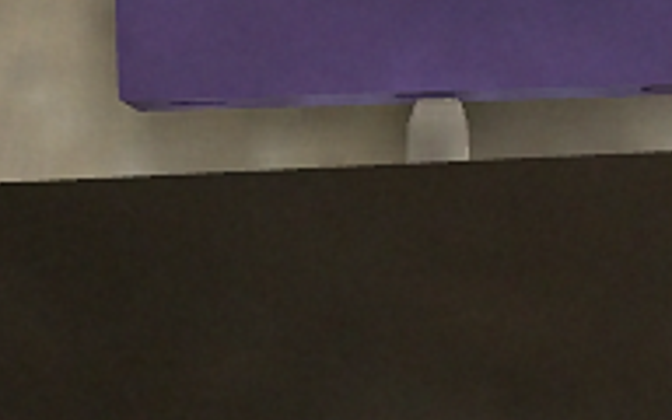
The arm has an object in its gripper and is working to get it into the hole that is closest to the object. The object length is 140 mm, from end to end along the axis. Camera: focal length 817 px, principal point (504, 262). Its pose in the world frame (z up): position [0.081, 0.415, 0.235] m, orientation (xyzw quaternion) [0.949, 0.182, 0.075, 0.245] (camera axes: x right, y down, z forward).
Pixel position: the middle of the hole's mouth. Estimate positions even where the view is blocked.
(426, 95)
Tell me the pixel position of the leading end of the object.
(437, 98)
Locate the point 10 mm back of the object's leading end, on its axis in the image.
(438, 152)
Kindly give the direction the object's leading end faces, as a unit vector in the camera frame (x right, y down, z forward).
[-0.01, -0.97, -0.22]
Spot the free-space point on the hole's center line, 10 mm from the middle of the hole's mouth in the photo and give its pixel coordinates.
(428, 147)
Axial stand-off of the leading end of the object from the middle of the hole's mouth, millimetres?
1.4 mm
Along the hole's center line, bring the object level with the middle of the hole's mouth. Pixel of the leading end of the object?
(437, 91)
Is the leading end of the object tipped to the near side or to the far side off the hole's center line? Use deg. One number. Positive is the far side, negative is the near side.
-14.7
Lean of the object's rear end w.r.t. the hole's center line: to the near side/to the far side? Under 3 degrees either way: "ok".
far side
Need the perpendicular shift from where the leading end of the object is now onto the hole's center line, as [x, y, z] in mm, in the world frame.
[-1.3, -2.4, -2.7]
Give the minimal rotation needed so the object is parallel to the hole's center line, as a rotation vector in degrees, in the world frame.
[-14, -5, 1]
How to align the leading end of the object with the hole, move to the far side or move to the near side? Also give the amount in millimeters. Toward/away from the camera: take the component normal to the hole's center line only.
Hard to tell from this view: somewhere between 1.0 mm to the far side and 13.0 mm to the far side. I'd look again from closer, or from another side.
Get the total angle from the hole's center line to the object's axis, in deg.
14.7 degrees
